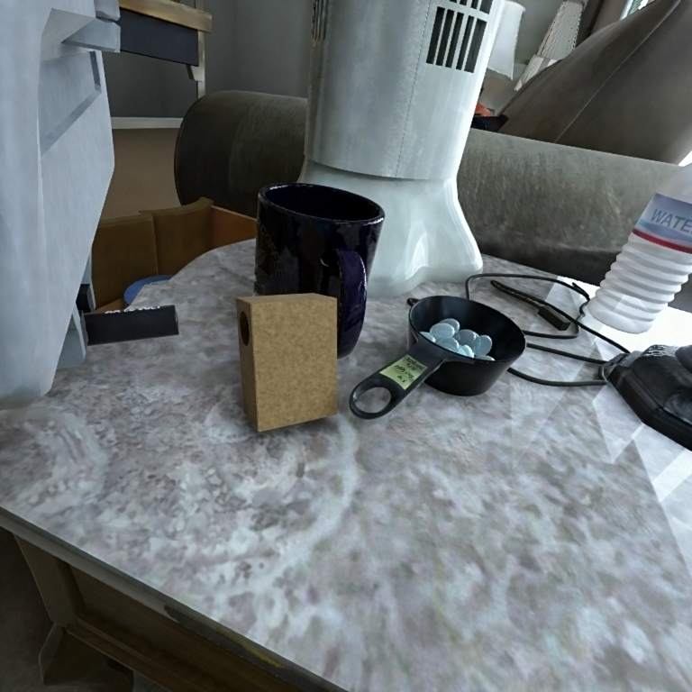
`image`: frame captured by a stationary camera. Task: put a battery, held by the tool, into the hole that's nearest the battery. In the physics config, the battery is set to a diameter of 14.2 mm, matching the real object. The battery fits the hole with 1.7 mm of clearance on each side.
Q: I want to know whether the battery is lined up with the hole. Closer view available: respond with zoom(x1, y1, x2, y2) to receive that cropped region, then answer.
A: zoom(30, 190, 260, 420)
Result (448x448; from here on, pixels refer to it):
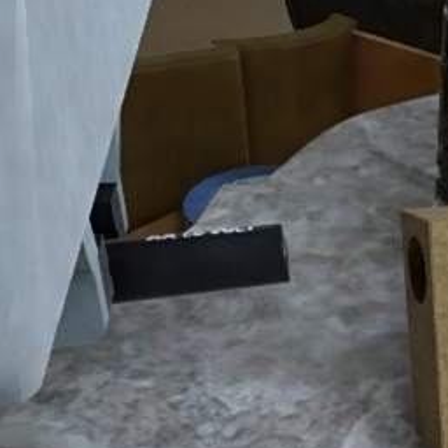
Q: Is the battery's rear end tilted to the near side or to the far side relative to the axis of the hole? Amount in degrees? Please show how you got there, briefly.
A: If it were straight, the battery would be seen about 85° from end-on
It's seen about 92° from end-on
Its rear end leans 92 - 85 = 7° to the far side, so its leading end points to the near side
=> 7 degrees to the far side
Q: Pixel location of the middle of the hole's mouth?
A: (417, 269)
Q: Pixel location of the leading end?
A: (288, 252)
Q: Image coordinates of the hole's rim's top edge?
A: (413, 235)
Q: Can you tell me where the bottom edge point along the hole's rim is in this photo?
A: (420, 304)
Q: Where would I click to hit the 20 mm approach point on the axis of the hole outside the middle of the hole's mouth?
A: (334, 277)
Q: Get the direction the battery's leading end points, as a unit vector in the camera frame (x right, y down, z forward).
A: [0.92, -0.14, 0.36]
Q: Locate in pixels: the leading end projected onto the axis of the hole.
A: (292, 281)
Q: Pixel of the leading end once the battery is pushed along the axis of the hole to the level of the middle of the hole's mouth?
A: (412, 243)
